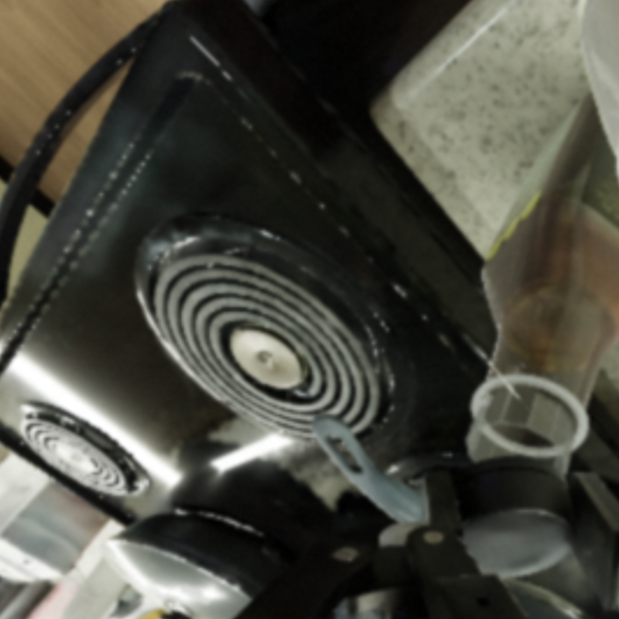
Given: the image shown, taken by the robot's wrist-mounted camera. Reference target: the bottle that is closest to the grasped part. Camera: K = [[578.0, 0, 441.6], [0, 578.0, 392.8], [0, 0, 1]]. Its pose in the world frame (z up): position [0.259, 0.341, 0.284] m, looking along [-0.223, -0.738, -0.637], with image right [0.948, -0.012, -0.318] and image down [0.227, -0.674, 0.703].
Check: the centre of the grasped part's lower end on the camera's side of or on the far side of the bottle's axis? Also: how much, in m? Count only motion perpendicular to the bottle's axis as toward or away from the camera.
Far side, 0.0025 m
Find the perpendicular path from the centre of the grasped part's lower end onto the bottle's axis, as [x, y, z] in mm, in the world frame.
[0.4, 2.5, 0.0]
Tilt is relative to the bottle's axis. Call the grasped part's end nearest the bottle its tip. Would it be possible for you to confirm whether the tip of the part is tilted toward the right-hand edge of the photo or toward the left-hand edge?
It is tilted toward the left-hand edge.
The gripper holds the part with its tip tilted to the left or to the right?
The tip is tilted to the left.
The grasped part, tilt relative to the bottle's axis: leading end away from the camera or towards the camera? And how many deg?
Away, 6°
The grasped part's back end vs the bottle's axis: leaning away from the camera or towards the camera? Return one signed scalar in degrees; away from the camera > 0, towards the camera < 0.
-6
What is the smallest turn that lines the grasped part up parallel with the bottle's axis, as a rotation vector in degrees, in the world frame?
[3, -21, 0]
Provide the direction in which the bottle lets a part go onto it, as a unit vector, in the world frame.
[0.00, 0.00, -1.00]
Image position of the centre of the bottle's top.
(515, 456)
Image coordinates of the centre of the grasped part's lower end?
(503, 494)
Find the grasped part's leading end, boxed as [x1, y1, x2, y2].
[440, 454, 566, 528]
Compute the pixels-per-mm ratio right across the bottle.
3.2
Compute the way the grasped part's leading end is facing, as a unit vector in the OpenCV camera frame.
[-0.05, -0.70, 0.71]
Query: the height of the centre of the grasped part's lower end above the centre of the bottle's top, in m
0.0131 m
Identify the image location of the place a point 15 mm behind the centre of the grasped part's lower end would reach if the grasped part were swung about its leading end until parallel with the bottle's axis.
(490, 536)
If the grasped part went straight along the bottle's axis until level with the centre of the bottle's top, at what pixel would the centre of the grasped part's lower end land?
(513, 460)
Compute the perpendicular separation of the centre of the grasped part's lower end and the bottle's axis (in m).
0.0025 m
